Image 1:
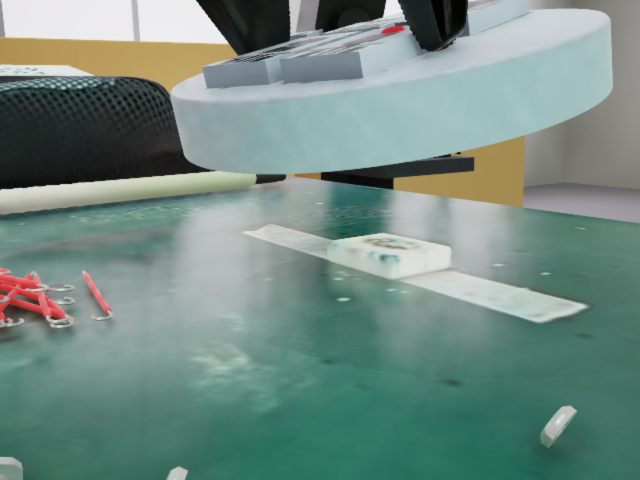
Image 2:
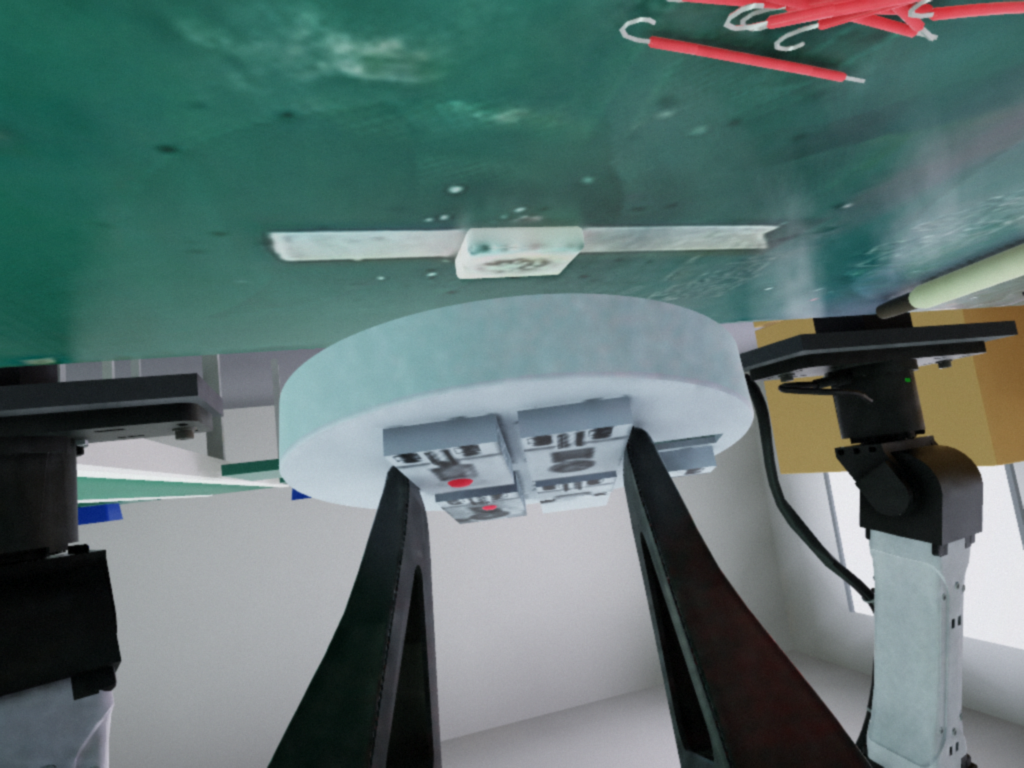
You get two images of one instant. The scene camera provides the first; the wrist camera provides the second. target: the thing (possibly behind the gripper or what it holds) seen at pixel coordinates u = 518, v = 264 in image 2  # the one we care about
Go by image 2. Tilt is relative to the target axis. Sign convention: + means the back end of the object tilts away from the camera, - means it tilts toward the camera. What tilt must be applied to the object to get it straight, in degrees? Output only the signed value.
+14
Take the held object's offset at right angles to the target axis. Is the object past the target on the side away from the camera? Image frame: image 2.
No
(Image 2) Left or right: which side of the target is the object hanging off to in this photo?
left
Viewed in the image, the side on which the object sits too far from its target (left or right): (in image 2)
Left
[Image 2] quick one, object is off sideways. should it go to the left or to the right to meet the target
to the right
